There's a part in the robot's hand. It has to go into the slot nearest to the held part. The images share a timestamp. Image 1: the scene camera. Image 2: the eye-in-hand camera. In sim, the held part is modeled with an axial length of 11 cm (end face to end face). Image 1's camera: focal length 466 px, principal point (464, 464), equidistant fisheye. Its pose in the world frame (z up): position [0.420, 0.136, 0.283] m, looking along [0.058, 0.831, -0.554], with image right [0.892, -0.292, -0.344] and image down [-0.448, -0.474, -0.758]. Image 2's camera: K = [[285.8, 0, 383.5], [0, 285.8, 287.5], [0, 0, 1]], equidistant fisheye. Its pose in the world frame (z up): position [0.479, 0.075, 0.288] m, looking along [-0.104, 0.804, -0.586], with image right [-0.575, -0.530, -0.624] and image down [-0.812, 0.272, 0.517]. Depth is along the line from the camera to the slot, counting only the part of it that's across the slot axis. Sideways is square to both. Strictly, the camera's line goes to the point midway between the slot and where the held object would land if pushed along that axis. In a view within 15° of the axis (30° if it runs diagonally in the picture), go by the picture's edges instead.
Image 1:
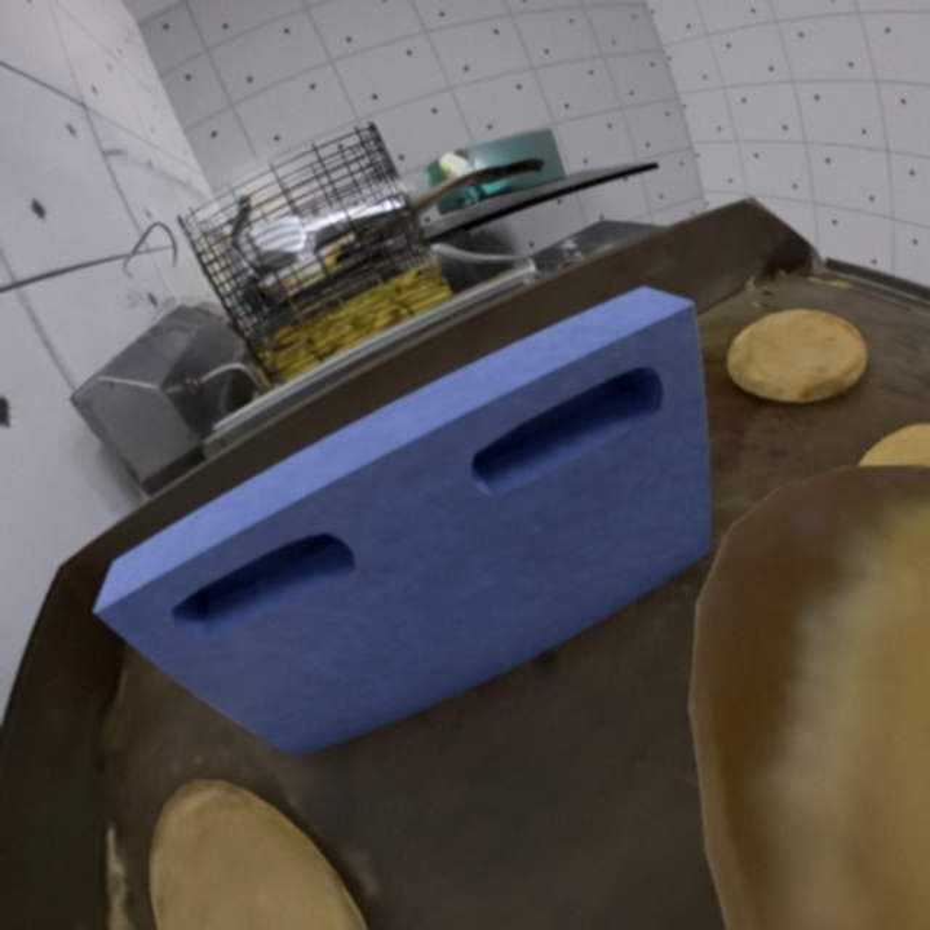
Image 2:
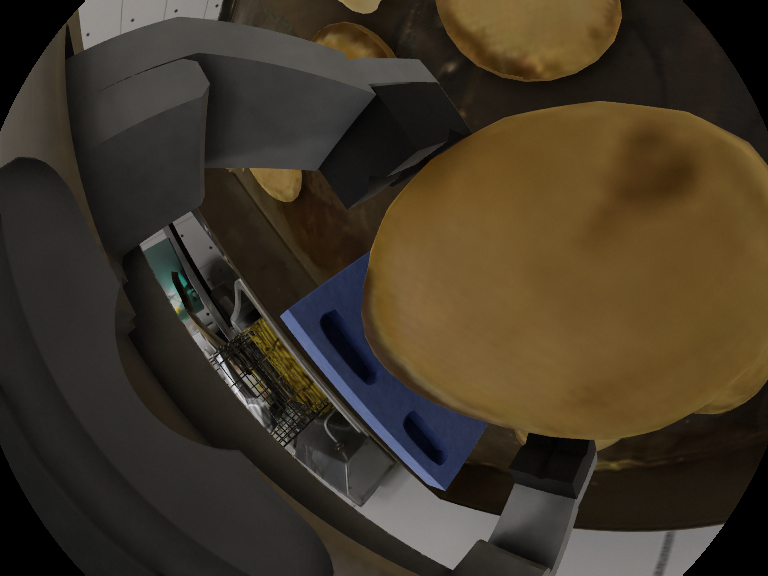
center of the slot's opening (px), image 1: (574, 428)
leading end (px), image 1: (751, 518)
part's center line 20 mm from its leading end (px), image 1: (889, 618)
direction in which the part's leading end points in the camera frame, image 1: [-0.32, -0.40, 0.86]
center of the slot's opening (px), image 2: (350, 348)
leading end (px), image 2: (385, 356)
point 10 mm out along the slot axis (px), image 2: (359, 347)
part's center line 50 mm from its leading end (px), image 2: (494, 337)
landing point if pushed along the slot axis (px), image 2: (333, 363)
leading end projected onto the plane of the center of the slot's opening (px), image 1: (562, 376)
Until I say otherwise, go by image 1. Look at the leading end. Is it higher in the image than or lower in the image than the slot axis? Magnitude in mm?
higher, 7 mm
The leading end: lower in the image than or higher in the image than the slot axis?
higher
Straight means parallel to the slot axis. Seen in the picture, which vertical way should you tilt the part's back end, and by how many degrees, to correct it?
Down, 4.6°
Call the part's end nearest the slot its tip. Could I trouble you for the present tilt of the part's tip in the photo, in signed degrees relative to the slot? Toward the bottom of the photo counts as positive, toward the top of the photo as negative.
+4.6°
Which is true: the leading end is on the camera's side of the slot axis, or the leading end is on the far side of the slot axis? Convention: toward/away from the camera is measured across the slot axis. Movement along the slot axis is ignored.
camera's side
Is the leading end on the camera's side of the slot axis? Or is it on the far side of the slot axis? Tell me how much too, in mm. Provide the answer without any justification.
camera's side, 10 mm
